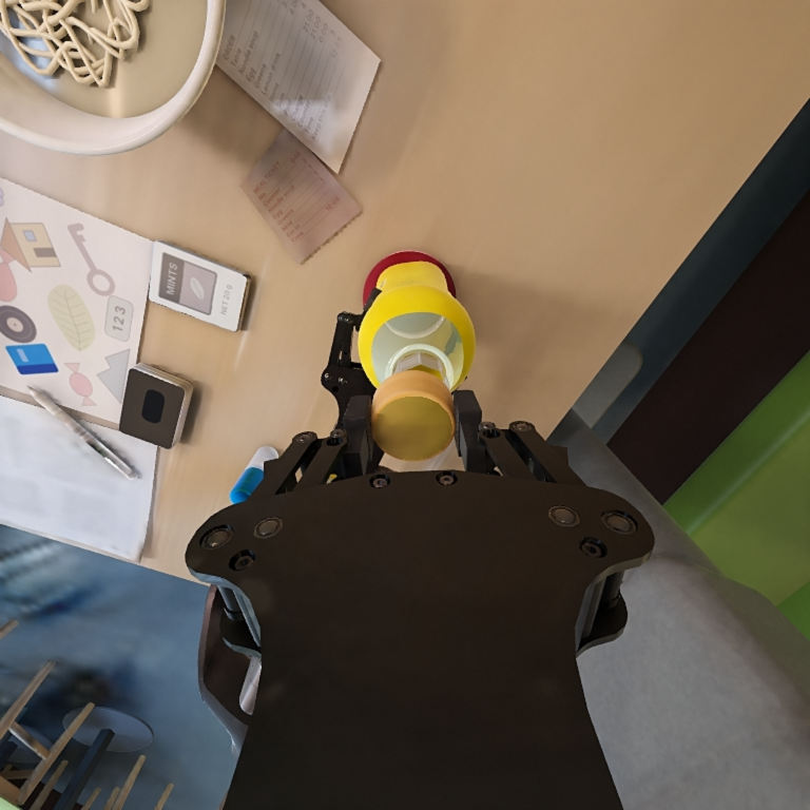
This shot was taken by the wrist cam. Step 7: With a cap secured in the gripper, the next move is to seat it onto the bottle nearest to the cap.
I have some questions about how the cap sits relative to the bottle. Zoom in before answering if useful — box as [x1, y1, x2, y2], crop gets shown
[340, 320, 480, 460]
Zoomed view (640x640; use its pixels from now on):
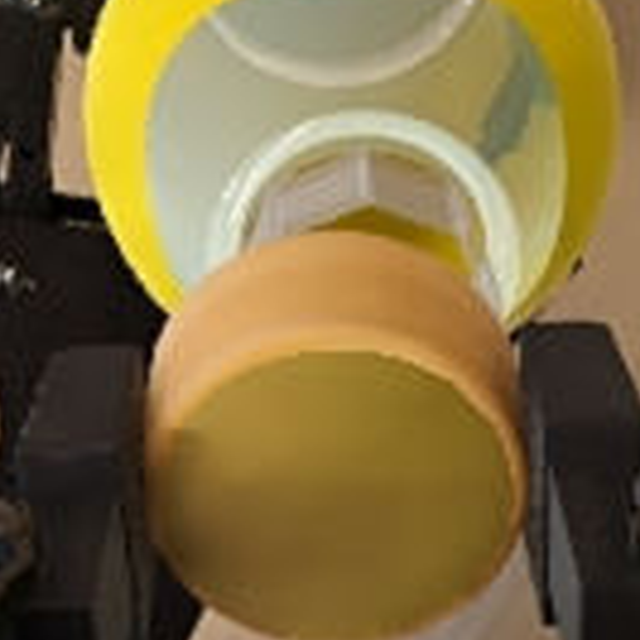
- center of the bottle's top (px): [369, 319]
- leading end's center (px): [333, 393]
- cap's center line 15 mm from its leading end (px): [336, 493]
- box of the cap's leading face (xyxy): [151, 228, 517, 541]
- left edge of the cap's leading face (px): [151, 405]
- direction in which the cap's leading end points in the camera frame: [0.00, -0.52, 0.86]
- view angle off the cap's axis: 31°
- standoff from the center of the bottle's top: 17 mm
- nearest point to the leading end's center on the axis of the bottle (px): [377, 398]
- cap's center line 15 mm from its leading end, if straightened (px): [337, 479]
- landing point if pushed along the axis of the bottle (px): [329, 315]
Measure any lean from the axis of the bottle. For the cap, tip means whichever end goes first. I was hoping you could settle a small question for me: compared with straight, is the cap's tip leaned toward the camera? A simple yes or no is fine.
Yes
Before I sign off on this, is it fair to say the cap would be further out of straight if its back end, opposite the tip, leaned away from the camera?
Yes
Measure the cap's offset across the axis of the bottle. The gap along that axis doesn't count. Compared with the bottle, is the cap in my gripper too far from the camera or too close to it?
It's too close to the camera.
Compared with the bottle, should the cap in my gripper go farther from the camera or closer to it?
It should go farther from the camera.
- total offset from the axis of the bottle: 4 mm
